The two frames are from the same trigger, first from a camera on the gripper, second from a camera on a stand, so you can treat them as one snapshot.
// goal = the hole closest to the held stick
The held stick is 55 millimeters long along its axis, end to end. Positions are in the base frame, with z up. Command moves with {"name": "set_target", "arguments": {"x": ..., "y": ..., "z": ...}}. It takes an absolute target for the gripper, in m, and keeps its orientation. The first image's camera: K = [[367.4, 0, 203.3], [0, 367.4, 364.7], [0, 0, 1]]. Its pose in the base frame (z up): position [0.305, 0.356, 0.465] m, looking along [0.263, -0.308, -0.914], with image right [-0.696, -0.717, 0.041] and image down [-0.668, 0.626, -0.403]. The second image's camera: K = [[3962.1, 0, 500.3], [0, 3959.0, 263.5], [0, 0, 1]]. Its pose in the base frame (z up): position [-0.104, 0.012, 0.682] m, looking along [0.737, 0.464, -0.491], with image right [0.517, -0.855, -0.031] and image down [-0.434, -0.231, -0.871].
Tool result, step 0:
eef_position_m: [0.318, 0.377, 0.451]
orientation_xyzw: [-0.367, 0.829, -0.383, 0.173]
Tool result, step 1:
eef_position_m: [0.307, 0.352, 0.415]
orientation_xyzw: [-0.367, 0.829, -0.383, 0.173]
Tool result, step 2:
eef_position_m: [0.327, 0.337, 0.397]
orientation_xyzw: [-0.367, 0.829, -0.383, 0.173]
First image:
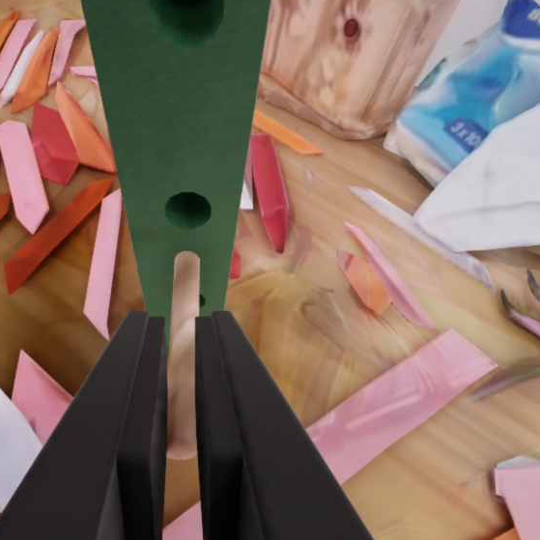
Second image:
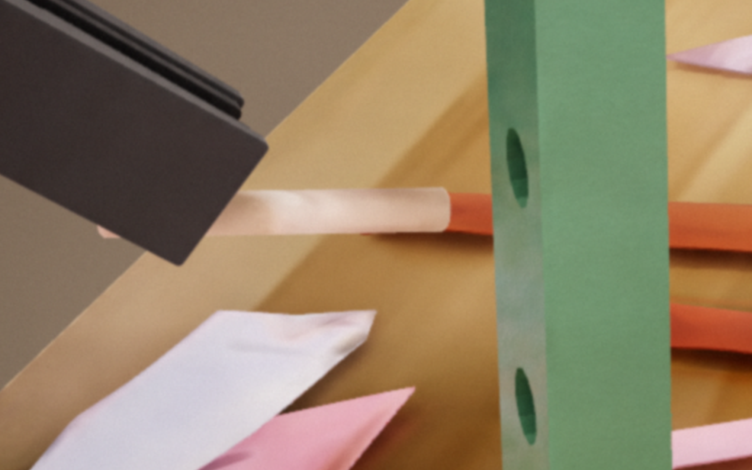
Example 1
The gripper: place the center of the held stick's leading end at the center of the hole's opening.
{"name": "set_target", "arguments": {"x": 0.335, "y": 0.329, "z": 0.402}}

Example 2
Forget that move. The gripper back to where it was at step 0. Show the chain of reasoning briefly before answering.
Now at [0.327, 0.337, 0.397]
Move by [-0.009, 0.040, 0.054]
x: 0.327 - 0.009 = 0.318
y: 0.337 + 0.040 = 0.377
z: 0.397 + 0.054 = 0.451
Answer: {"name": "set_target", "arguments": {"x": 0.318, "y": 0.377, "z": 0.451}}

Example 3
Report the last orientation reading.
[-0.367, 0.829, -0.383, 0.173]

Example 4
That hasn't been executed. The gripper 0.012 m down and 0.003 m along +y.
{"name": "set_target", "arguments": {"x": 0.327, "y": 0.340, "z": 0.385}}
